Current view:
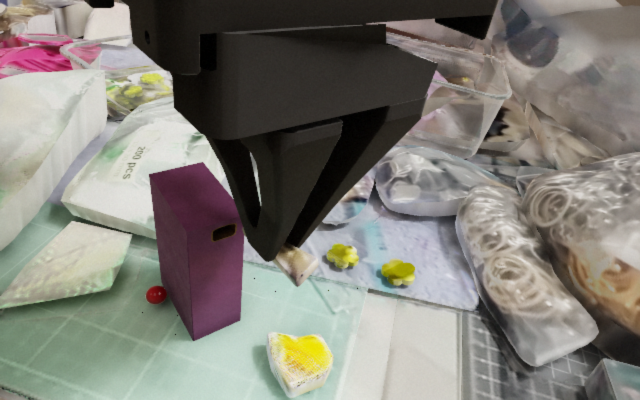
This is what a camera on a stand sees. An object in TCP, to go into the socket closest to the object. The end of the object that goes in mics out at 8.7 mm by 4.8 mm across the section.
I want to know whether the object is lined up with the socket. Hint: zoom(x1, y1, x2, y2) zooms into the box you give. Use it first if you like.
zoom(200, 190, 310, 300)
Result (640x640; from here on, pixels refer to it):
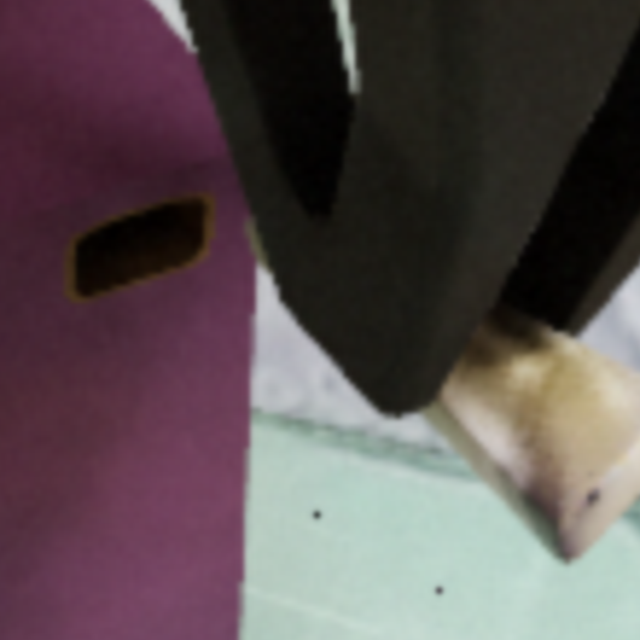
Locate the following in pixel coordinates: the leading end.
(273, 219)
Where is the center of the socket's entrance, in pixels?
(140, 245)
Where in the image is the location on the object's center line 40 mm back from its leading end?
(607, 469)
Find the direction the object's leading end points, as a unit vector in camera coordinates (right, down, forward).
[-0.64, -0.35, 0.68]
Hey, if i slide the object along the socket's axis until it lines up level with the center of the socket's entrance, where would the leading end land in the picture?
(242, 181)
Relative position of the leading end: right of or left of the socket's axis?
Right
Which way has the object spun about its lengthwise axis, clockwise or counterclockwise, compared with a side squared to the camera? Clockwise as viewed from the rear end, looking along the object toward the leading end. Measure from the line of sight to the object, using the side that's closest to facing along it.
Clockwise
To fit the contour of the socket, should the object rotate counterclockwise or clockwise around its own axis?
Clockwise
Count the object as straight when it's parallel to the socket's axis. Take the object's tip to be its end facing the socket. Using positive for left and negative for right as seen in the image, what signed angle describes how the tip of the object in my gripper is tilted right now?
9°
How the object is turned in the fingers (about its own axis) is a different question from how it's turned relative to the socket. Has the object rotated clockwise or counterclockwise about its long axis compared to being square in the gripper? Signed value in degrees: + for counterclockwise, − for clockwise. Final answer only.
14
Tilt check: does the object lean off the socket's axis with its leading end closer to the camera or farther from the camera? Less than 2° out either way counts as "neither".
Farther
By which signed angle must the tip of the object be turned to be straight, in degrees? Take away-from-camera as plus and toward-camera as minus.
-9°
